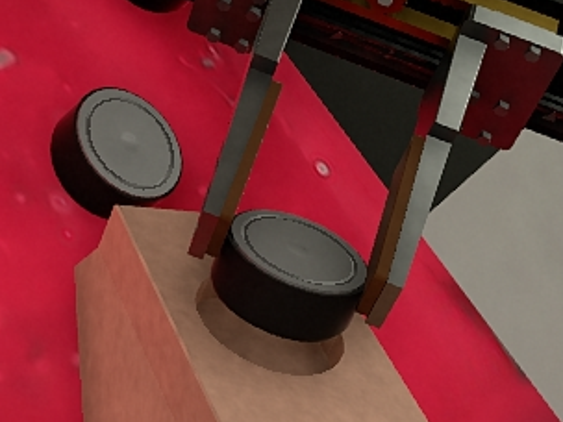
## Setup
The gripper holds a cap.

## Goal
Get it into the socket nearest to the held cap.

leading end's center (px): [278, 298]
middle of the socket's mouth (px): [270, 321]
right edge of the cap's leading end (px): [346, 329]
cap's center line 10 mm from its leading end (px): [293, 263]
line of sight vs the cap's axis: 62°
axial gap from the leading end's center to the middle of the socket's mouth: 6 mm
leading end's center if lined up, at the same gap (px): [279, 300]
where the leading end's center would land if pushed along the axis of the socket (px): [268, 319]

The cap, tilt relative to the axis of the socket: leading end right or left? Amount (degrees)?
2° right

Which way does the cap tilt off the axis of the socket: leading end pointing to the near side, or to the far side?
near side
